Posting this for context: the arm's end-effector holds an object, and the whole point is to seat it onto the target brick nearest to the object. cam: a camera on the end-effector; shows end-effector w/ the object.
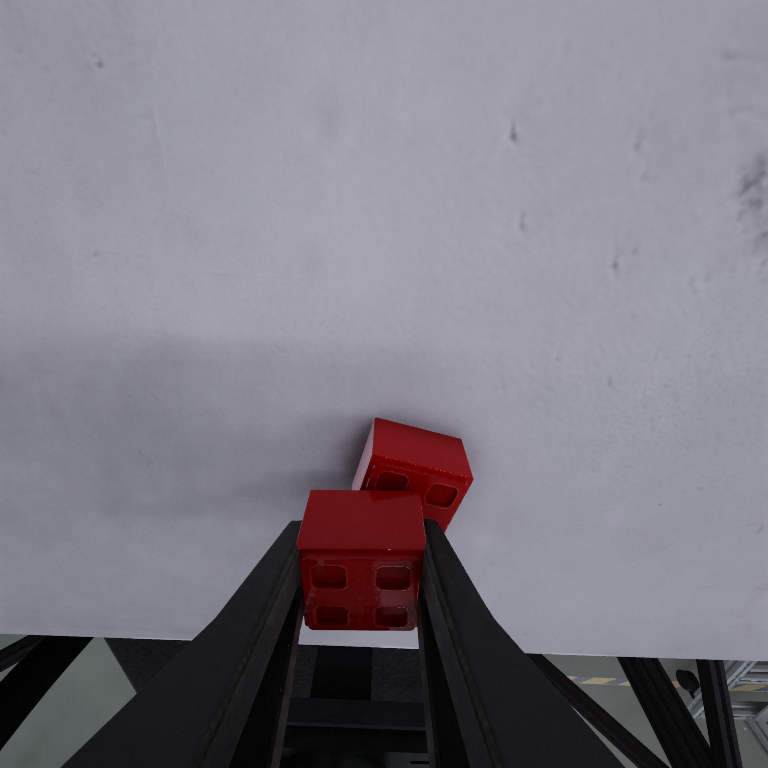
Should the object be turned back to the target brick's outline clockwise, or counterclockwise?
clockwise
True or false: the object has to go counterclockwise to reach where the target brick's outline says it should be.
False.
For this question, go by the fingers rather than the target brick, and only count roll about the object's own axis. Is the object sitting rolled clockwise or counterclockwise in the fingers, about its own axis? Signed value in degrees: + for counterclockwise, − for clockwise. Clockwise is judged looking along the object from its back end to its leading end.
1
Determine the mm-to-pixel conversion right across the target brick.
3.3
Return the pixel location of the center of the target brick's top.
(407, 508)
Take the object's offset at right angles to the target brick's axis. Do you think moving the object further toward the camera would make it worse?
No
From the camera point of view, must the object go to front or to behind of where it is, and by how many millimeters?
To front, 5.4 mm
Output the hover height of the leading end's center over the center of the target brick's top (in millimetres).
3.1 mm
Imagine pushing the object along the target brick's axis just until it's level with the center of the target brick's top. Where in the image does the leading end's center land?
(365, 520)
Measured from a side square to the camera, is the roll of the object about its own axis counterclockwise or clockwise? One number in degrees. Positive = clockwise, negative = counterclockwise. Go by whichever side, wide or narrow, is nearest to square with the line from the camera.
-3
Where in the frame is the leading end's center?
(365, 528)
